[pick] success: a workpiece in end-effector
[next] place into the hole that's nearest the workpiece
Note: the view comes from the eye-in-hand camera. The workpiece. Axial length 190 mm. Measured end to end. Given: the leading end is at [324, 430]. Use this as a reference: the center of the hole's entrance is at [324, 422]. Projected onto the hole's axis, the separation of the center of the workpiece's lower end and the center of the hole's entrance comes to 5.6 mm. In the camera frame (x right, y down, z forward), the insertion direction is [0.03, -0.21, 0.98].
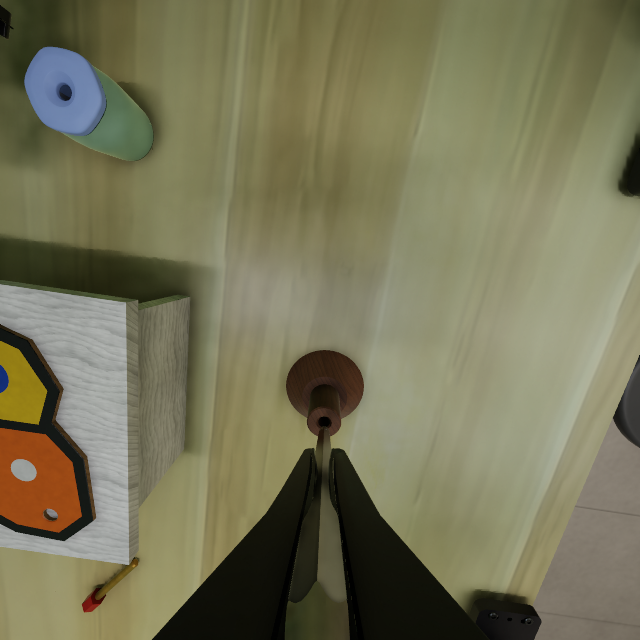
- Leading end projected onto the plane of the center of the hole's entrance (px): [324, 426]
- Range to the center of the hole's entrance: 21.8 cm
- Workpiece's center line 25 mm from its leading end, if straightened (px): [323, 454]
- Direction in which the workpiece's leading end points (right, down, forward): [0.02, 0.27, 0.96]
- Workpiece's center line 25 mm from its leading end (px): [324, 435]

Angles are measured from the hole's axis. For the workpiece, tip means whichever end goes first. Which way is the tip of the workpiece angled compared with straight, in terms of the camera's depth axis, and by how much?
Away from the camera, 27.7°

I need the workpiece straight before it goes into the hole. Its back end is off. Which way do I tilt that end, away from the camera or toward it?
Away from the camera.
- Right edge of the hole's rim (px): [330, 423]

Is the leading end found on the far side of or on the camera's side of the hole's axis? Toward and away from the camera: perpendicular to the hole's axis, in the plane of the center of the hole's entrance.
Far side

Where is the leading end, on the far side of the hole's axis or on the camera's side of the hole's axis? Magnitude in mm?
2.9 mm to the far side
